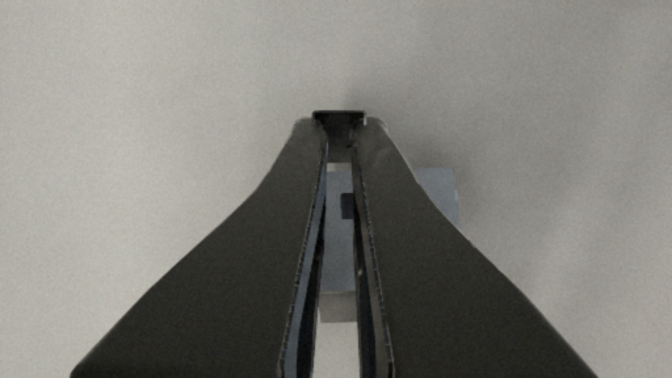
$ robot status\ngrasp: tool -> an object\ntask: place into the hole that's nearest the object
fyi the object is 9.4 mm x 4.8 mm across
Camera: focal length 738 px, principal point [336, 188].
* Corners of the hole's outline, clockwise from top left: [339, 193], [390, 191], [391, 217], [340, 219]

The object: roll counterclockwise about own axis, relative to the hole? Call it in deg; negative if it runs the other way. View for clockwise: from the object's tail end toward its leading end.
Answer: -2
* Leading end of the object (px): [341, 172]
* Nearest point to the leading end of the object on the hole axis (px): [365, 156]
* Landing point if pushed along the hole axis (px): [343, 219]
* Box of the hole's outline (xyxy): [339, 191, 391, 219]
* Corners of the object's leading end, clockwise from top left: [317, 161], [364, 161], [364, 183], [317, 183]
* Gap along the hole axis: 19.6 mm
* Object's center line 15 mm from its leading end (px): [339, 138]
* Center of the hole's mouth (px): [365, 205]

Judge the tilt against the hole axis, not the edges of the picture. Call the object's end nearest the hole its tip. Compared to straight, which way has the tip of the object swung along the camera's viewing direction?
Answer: Away from the camera
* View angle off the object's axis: 24 deg
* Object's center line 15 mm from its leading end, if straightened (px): [338, 127]

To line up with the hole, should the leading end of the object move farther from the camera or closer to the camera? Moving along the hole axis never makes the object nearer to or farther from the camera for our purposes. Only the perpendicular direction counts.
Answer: Farther
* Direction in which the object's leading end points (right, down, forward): [0.02, 0.38, 0.92]
